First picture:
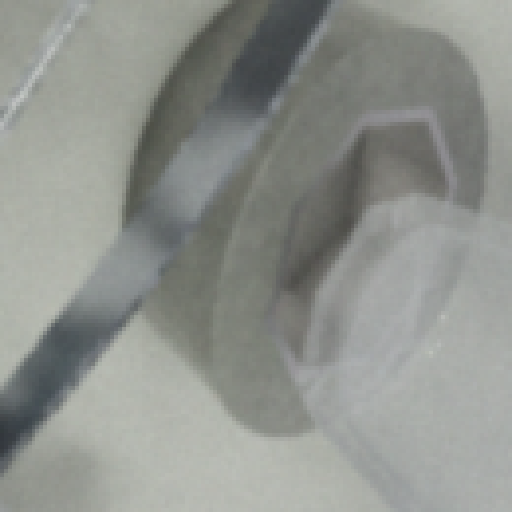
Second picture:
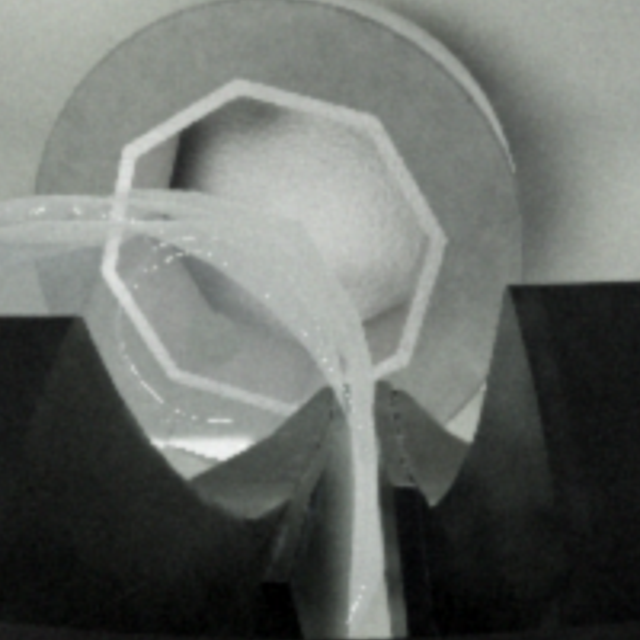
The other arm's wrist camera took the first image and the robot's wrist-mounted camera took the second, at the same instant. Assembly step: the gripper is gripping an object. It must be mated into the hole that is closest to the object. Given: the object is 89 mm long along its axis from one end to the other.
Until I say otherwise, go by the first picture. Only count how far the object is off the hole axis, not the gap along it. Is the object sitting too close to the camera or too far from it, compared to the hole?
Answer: Too close
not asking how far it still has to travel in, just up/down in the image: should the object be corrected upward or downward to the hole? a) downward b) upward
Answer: b
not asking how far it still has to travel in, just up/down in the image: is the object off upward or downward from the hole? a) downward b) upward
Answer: a
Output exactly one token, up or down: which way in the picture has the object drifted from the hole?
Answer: down
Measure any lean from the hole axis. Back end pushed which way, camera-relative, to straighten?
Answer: Toward the camera.
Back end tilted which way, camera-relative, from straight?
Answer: Away from the camera.
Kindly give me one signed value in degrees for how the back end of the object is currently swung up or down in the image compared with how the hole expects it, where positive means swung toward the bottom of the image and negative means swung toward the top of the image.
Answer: -7°
